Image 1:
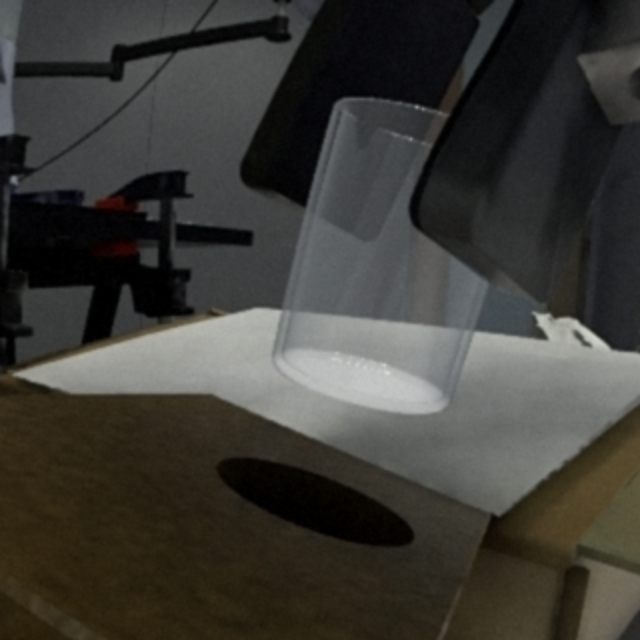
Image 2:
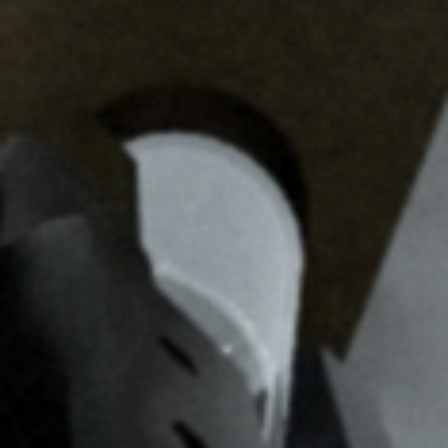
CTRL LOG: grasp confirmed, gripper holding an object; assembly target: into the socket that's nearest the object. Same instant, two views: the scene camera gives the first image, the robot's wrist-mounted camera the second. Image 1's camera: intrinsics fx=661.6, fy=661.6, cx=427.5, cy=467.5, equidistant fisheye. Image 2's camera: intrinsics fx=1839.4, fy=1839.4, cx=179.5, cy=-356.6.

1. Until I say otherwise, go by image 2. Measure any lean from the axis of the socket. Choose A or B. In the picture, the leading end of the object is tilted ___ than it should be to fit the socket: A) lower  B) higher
B

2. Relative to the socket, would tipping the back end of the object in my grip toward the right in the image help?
Yes
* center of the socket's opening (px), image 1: (316, 498)
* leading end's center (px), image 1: (360, 384)
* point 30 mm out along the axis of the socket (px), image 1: (406, 265)
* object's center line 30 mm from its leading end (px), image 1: (430, 139)
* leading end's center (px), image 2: (180, 249)
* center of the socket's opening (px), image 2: (178, 214)
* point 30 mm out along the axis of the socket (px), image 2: (179, 300)
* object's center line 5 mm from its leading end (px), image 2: (173, 271)
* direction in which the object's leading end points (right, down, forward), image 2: [0.12, -0.05, 0.99]
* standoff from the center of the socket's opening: 15 mm
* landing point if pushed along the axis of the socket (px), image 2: (179, 211)
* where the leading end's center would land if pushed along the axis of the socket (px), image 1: (317, 498)
